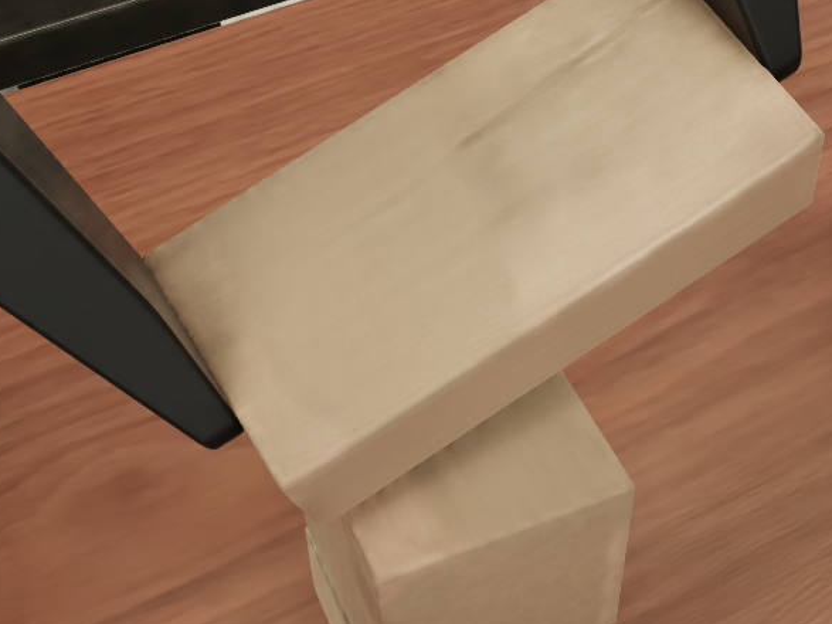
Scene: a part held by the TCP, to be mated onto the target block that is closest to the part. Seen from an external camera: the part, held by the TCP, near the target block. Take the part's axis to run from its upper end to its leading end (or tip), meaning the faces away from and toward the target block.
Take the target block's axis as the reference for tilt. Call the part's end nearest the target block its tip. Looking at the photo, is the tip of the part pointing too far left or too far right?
It's pointing too far right.
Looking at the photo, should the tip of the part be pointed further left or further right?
It should be pointed further left.
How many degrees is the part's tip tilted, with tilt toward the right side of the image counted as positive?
9°
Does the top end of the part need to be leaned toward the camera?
No
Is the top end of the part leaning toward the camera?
Yes
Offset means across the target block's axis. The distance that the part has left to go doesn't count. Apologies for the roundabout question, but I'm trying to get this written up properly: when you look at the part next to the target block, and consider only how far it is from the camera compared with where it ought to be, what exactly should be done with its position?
Move it closer to the camera
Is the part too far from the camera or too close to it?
Too far from the camera, by 10.5 mm.
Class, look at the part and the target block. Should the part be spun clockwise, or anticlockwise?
clockwise
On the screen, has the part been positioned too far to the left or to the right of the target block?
It has been positioned too far to the right.
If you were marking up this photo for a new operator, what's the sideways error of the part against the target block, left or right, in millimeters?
Right, 4.3 mm
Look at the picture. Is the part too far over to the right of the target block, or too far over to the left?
right
